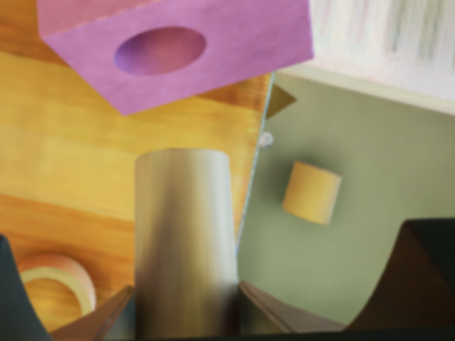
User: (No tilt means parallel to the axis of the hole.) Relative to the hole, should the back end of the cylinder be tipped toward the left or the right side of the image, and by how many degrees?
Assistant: Toward the right side, 9.8 degrees

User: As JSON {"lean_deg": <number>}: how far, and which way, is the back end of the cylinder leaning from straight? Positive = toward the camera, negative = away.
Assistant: {"lean_deg": -6.0}

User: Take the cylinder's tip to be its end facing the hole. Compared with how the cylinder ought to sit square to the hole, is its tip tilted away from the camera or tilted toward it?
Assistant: Toward it

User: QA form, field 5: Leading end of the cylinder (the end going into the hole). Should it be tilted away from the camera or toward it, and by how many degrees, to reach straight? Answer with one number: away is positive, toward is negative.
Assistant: 6.0°

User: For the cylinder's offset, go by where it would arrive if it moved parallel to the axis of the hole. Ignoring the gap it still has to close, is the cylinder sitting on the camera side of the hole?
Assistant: No

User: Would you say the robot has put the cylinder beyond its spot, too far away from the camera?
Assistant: Yes
